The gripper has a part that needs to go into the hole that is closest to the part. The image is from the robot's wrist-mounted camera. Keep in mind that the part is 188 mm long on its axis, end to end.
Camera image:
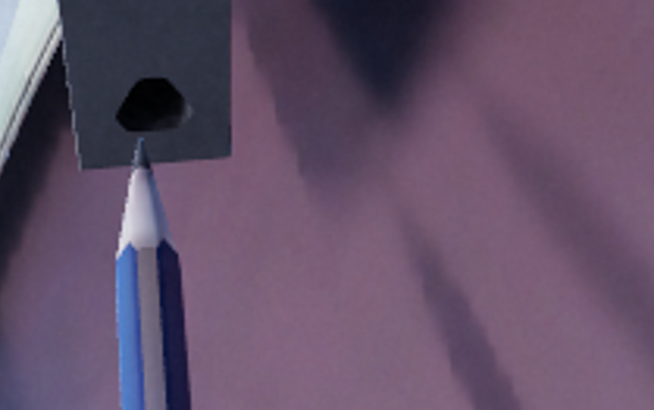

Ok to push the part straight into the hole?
Not yet. Tilt the part's tail end 5° farther from the camera, pivoting on its leading end. Shift the part 1.8 mm right and 2.4 mm farther from the camera. Then slide it straight in.

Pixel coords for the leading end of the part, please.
(140, 139)

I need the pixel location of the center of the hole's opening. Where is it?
(153, 107)

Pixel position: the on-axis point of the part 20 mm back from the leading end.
(147, 267)

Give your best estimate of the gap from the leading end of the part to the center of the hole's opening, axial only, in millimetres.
7.0

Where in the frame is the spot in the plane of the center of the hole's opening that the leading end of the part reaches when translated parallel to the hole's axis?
(138, 94)
